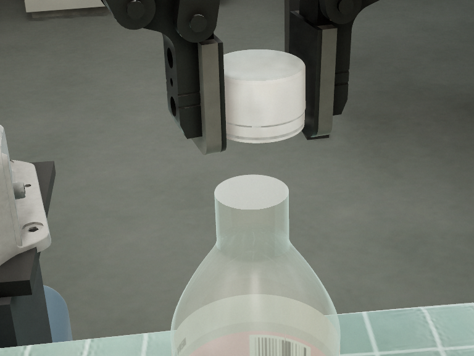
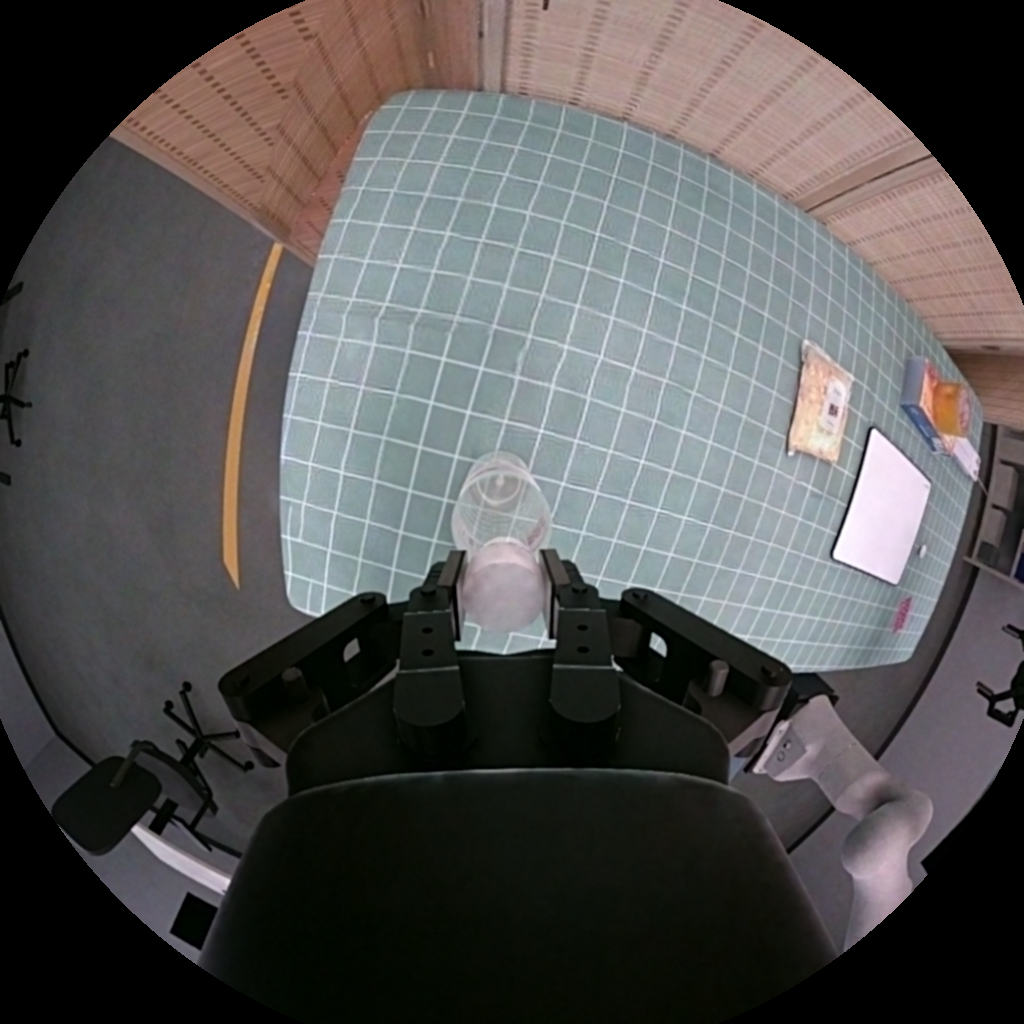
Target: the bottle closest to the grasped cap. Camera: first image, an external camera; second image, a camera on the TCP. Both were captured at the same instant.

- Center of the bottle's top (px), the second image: [504, 561]
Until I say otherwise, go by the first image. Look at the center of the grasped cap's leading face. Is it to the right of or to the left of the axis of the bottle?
Right
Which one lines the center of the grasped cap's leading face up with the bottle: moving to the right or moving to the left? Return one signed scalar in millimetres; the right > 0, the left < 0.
-2.7
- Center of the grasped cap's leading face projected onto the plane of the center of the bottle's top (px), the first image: [259, 197]
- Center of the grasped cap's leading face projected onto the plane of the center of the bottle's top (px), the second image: [502, 552]
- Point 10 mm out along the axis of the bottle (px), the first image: [250, 165]
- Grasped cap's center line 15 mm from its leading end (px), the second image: [503, 592]
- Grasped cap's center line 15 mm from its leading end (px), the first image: [257, 81]
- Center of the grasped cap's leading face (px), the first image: [257, 124]
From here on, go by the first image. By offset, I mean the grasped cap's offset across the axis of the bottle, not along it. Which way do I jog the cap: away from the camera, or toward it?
away
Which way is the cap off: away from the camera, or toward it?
toward
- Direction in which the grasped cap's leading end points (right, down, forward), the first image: [0.02, 0.89, 0.45]
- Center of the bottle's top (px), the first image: [251, 191]
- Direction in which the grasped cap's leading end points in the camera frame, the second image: [-0.03, -0.26, 0.96]
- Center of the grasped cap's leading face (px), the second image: [503, 576]
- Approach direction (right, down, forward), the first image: [0.03, 0.89, 0.46]
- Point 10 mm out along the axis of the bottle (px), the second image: [504, 570]
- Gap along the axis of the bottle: 27.4 mm
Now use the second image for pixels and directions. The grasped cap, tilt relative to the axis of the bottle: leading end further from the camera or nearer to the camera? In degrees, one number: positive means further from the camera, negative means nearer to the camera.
-0.1
